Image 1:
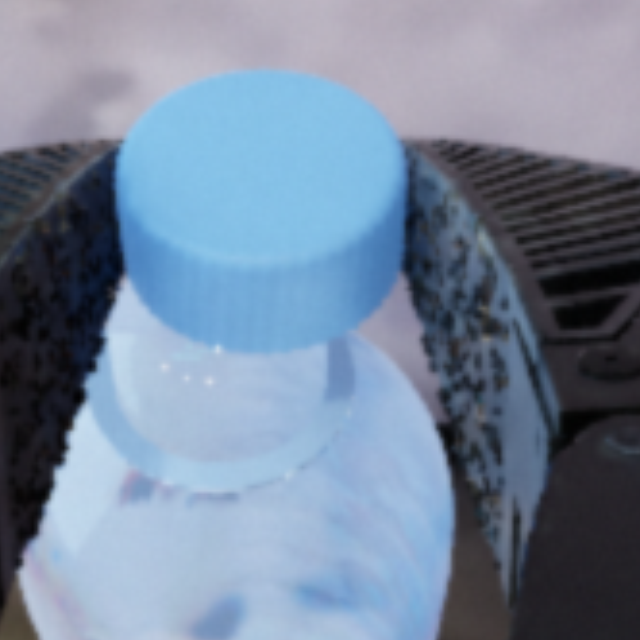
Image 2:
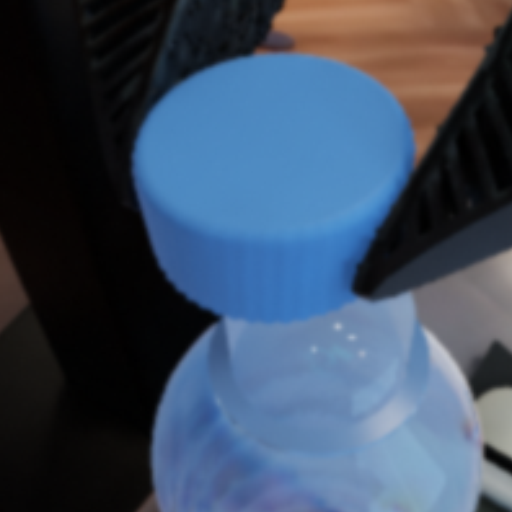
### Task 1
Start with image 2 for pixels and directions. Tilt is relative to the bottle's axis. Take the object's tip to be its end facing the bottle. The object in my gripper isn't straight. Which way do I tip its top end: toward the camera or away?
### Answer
Away from the camera.
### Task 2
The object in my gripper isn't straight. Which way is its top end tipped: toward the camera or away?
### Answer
Toward the camera.
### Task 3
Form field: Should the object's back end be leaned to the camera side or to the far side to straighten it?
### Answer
The back end should be leaned 4° to the far side.
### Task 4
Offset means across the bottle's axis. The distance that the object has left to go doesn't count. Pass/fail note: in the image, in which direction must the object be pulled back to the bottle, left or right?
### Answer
Right
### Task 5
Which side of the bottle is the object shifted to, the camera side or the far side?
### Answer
The far side, 2.5 mm.
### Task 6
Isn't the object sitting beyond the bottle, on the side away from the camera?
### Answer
Yes
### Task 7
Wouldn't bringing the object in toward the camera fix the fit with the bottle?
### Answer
Yes
